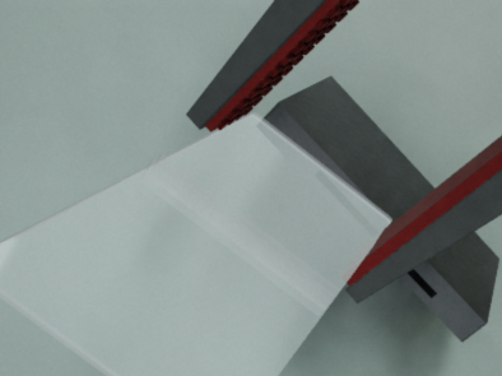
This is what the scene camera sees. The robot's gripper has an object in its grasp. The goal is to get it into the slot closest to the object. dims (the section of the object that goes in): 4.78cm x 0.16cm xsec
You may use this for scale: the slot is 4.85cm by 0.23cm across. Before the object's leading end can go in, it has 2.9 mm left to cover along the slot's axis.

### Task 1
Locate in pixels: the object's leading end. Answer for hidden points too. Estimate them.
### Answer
x=322, y=167

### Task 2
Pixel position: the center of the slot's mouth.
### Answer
x=376, y=235

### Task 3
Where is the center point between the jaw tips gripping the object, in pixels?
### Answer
x=292, y=195

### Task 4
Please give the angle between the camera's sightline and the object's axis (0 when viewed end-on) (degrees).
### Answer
24°

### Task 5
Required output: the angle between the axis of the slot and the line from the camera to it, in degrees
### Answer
22°

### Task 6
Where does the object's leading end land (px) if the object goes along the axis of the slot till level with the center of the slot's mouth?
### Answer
x=325, y=165

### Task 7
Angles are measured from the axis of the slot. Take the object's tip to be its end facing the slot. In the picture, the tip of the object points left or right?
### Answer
right

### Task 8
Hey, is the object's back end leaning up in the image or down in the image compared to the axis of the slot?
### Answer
down

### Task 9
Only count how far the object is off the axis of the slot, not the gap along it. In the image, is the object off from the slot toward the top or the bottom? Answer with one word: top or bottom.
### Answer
top

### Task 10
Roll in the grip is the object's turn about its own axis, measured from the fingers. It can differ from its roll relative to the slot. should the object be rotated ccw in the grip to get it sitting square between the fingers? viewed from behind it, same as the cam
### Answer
no

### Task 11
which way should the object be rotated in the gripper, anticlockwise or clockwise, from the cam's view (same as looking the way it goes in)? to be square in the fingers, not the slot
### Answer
clockwise

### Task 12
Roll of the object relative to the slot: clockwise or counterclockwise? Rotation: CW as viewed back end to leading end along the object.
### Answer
counterclockwise

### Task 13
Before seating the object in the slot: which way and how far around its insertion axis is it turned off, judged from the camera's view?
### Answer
counterclockwise 10°

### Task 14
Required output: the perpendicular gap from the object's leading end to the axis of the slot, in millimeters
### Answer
24.3 mm
